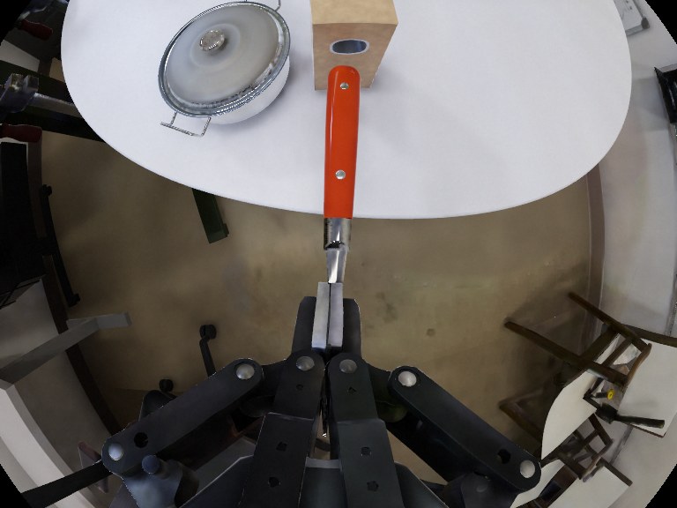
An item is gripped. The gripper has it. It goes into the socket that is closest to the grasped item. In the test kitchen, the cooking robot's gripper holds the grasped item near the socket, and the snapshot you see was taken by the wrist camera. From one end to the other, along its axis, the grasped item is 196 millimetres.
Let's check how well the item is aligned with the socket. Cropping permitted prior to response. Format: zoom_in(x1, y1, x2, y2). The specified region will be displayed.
zoom_in(260, 0, 450, 190)
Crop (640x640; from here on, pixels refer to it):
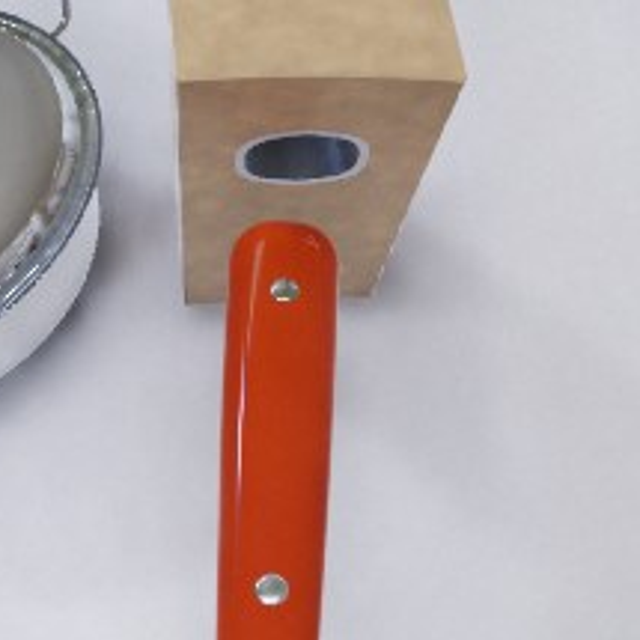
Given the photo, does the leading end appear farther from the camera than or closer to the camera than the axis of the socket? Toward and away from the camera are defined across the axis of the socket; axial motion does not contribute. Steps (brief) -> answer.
Leading end at (285,228), socket at (302,158)
Gap along the axis ≈ 11.7 mm
Pushed straight in, it lands at (278,173)
Its miss has a component of 12.4 px farther from the camera
Scale that way ≈ 2.97 px/mm
Offset = 12.4 / 2.97 = 4.2 mm
Answer: Farther
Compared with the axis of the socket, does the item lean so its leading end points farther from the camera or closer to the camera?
Farther
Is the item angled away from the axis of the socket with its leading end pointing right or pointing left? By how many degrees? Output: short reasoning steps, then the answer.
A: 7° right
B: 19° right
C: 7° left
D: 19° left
Leading end at (285,228)
50 mm back along its center line: (274,488)
If it were straight, that would be at (316,505)
The difference has a component of 37.6 px left
At about 6.63 px/mm, that's 37.6 / 6.63 = 5.7 mm
Its back end leans asin(5.7 / 50) = 7° that way, so its leading end points right
Answer: A
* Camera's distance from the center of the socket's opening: 16.8 cm
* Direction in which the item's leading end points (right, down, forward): [0.04, -1.00, 0.01]
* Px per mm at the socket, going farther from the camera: 3.0
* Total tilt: 13°
